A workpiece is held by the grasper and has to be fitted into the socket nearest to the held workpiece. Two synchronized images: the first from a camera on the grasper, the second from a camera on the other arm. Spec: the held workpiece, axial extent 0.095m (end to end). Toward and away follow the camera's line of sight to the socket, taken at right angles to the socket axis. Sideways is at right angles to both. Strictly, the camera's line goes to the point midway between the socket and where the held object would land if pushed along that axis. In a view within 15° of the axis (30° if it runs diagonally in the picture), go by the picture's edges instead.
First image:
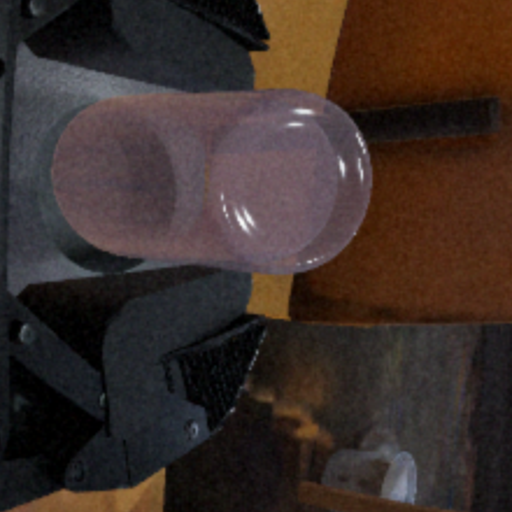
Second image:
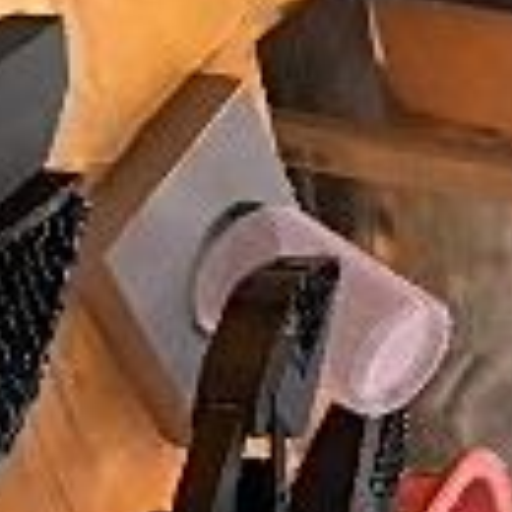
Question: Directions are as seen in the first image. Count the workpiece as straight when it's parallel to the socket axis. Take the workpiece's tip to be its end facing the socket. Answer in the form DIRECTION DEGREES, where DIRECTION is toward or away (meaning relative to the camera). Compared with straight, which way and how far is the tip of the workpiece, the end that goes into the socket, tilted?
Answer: away 17

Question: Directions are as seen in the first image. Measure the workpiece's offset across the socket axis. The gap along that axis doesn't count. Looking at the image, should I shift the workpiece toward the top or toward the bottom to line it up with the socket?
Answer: Shift it toward the bottom of the image.

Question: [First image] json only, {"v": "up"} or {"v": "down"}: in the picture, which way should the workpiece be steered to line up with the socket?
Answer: {"v": "down"}
